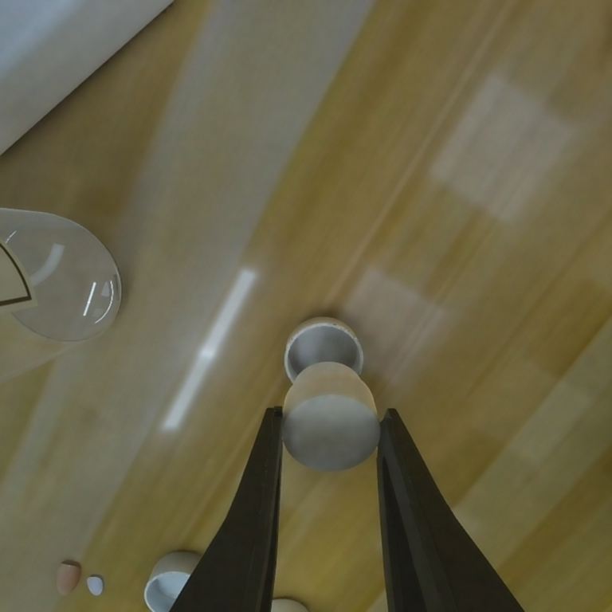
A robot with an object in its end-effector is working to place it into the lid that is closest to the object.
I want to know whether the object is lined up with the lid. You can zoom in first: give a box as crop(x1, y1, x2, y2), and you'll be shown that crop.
crop(210, 240, 430, 460)
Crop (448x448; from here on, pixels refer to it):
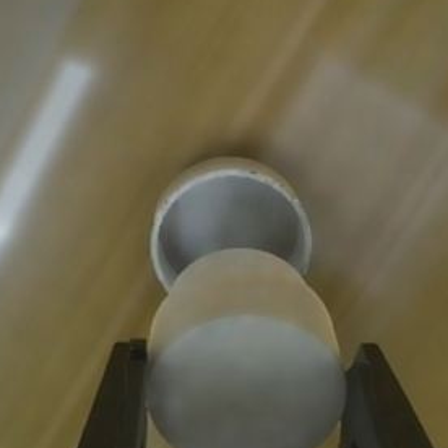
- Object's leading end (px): (239, 311)
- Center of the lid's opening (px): (231, 247)
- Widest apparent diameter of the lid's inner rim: 148 px
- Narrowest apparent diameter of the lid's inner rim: 137 px
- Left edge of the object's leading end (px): (167, 319)
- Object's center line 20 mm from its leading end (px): (244, 382)
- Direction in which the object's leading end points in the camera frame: [0.01, -0.36, 0.93]
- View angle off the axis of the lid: 23°
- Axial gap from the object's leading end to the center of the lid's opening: 8.7 mm
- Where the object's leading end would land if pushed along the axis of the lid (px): (236, 290)

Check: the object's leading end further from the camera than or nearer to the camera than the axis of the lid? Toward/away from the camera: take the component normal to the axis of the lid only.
Further

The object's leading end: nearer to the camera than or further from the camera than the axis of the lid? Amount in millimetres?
Further, 10.0 mm

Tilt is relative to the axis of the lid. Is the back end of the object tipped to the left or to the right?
left

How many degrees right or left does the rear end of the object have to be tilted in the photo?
2° right.

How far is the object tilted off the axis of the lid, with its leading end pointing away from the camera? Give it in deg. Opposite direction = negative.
-8

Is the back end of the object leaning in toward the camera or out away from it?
away
